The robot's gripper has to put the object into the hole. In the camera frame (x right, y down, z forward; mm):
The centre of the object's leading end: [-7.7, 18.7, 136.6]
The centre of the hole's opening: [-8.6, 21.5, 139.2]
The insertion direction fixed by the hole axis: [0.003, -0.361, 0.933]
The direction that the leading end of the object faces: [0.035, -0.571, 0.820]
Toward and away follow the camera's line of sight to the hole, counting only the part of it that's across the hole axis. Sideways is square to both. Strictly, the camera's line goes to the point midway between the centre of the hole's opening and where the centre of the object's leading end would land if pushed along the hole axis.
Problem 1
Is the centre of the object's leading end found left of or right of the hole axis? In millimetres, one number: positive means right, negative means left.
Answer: 0.4
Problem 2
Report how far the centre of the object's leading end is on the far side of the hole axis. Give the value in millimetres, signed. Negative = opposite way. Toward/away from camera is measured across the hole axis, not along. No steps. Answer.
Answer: -3.6
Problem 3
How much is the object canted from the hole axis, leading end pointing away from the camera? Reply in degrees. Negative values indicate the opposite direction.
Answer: -14
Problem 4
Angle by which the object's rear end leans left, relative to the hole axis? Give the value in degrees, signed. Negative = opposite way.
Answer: 0
